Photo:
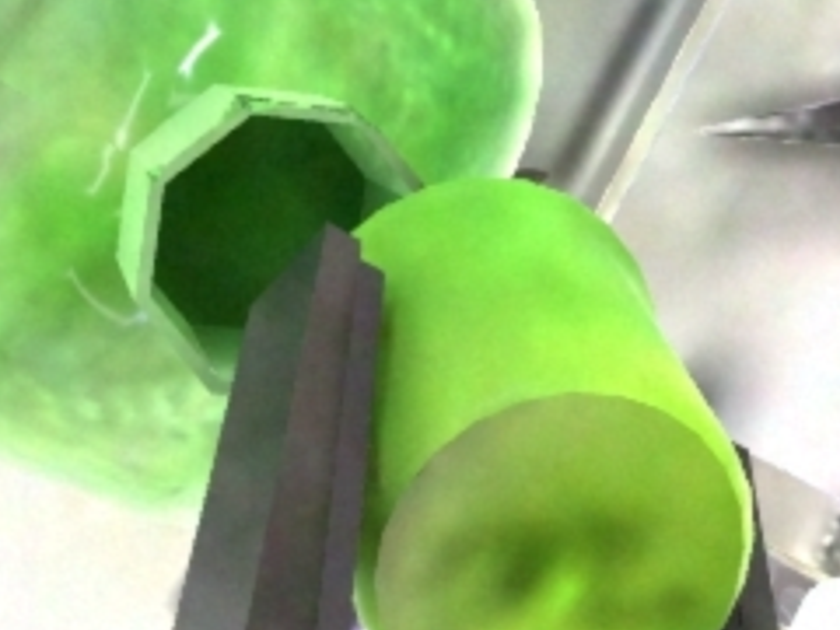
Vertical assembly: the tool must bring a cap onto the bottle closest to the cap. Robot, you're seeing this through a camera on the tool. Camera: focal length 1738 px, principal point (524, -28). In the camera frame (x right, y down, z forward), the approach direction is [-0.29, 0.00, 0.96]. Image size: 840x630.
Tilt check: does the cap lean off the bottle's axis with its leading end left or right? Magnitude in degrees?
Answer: 2° right
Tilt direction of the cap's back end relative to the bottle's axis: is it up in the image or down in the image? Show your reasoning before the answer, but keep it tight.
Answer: Leading end at (472, 353)
30 mm back along its center line: (550, 517)
If it were straight, that would be at (569, 430)
The difference has a component of 88.9 px down in the image
At about 12.36 px/mm, that's 88.9 / 12.36 = 7.2 mm
Its back end leans asin(7.2 / 30) = 14° that way, so its leading end points up in the image
Final answer: Down
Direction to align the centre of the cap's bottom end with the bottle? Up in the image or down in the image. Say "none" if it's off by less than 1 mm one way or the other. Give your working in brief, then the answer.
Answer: Leading end at (472, 353), bottle at (291, 250)
Gap along the axis ≈ 6.4 mm
Pushed straight on, it lands at (456, 339)
Its miss has a component of 98.4 px down in the image
Scale that way ≈ 10.05 px/mm
Offset = 98.4 / 10.05 = 9.8 mm
Final answer: Up
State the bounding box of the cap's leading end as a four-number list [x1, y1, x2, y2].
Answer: [283, 173, 651, 524]
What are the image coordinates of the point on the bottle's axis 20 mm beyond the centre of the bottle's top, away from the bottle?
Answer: (327, 285)
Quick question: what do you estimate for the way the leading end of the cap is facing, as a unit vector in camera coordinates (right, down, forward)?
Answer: [-0.24, -0.24, 0.94]
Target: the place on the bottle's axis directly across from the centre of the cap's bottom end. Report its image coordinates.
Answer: (301, 260)
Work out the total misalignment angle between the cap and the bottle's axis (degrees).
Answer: 14
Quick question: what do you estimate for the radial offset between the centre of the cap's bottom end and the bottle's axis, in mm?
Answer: 19.4
